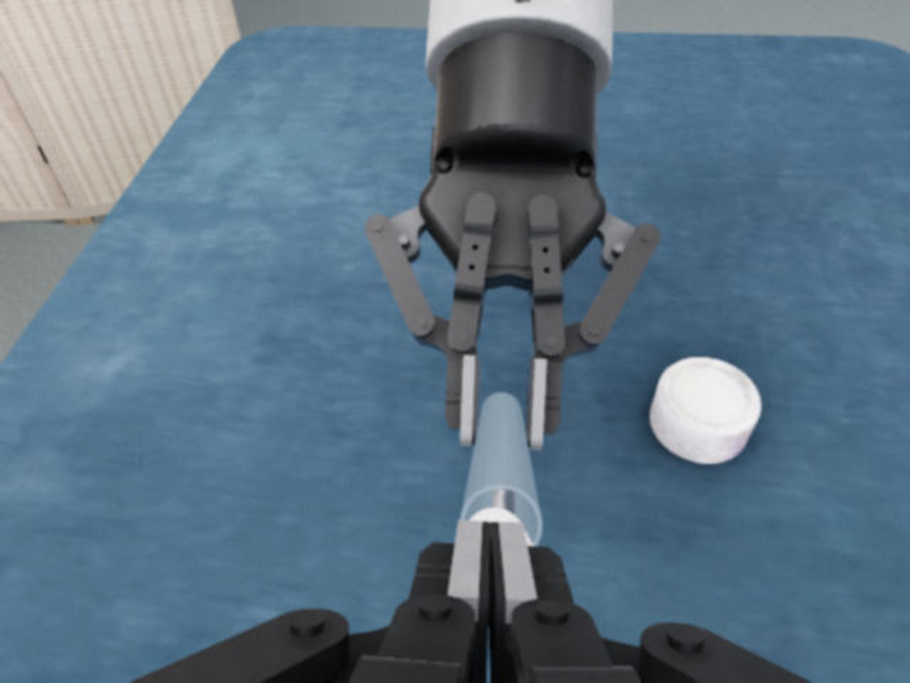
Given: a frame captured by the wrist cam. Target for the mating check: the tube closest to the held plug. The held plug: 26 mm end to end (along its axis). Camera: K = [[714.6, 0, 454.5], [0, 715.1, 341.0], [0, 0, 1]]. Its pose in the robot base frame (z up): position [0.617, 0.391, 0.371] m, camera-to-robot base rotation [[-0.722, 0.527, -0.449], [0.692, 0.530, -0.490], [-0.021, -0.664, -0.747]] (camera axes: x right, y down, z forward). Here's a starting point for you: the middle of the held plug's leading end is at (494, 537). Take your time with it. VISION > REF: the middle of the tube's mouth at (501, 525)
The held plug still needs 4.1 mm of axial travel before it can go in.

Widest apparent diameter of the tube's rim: 73 px
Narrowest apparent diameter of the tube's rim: 71 px
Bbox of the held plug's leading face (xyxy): [463, 506, 525, 567]
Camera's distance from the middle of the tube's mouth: 18.9 cm
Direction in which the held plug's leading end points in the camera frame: [0.06, -0.03, 1.00]
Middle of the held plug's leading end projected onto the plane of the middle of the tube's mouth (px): (494, 531)

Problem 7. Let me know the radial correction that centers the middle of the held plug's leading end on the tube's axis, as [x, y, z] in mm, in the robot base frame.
[-2.0, 0.4, 1.2]

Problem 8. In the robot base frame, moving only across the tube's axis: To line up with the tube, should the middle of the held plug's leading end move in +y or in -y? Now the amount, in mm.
+y, 0.4 mm

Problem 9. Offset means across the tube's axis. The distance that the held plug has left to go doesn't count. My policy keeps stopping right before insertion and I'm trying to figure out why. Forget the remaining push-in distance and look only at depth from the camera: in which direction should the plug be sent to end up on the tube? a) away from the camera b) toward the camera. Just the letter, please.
b

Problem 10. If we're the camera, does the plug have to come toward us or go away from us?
toward us

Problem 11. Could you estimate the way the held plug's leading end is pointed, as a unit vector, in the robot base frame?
[-0.51, -0.46, -0.73]
